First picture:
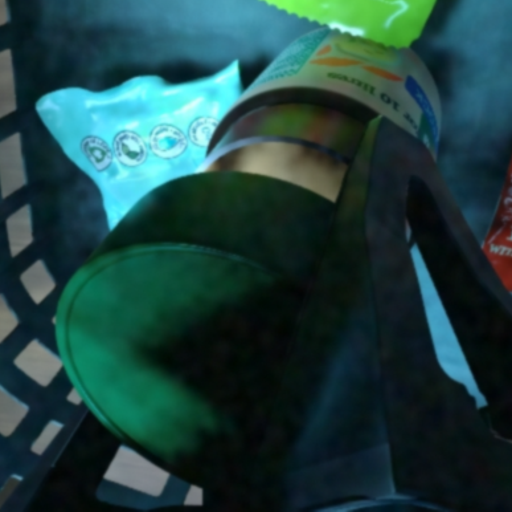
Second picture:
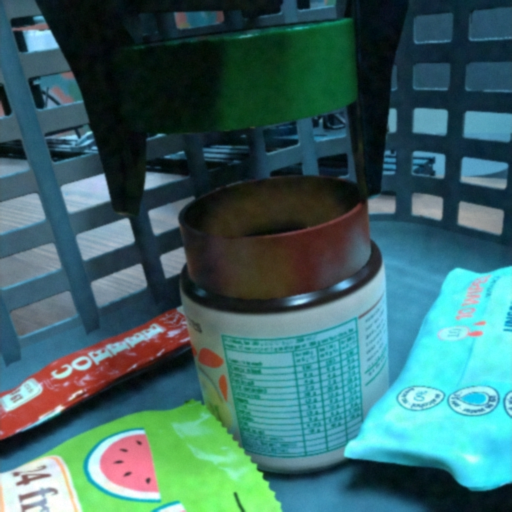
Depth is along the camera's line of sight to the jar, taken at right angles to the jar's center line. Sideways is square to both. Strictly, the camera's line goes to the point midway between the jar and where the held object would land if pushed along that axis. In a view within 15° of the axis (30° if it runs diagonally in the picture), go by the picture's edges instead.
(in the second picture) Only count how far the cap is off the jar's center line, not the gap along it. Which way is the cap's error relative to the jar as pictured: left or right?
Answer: Left
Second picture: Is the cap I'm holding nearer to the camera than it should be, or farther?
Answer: It's nearer than it should be.
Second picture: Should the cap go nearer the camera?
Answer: No
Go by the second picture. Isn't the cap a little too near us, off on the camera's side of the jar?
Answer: Yes
